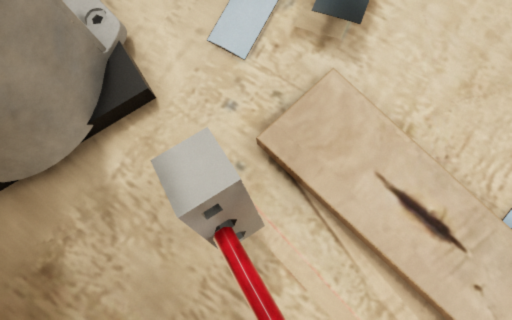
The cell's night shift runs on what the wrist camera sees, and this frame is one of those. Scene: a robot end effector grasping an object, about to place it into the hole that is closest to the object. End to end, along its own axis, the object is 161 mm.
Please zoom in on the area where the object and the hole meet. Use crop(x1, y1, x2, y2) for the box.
crop(170, 200, 270, 300)
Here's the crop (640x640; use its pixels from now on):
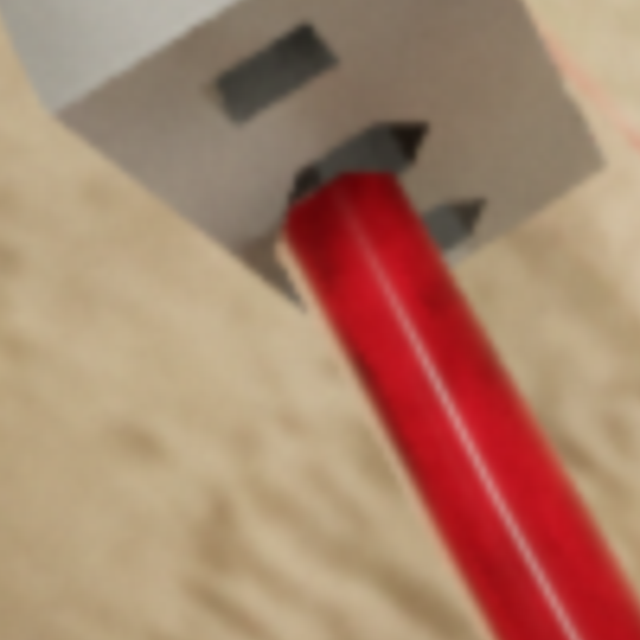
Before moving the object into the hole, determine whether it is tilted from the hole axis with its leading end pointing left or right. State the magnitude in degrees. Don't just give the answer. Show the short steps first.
Leading end at [328, 200]
20 mm back along its center line: [467, 451]
If it were straight, that would be at [465, 452]
The difference has a component of 2.7 px right
At about 15.6 px/mm, that's 2.7 / 15.6 = 0.2 mm
Its tail end leans asin(0.2 / 20) = 1° that way, so its leading end points left
Final answer: 1° left
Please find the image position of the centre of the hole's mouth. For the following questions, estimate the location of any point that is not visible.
[357, 169]
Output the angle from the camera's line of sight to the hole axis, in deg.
68
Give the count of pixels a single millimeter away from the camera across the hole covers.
5.4
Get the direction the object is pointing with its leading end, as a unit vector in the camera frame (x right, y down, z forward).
[-0.51, -0.71, 0.48]
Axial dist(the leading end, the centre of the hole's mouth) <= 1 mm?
yes
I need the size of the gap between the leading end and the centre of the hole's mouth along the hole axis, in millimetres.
0.4
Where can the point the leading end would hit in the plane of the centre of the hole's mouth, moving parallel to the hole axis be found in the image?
[326, 196]
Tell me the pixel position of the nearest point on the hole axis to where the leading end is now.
[359, 173]
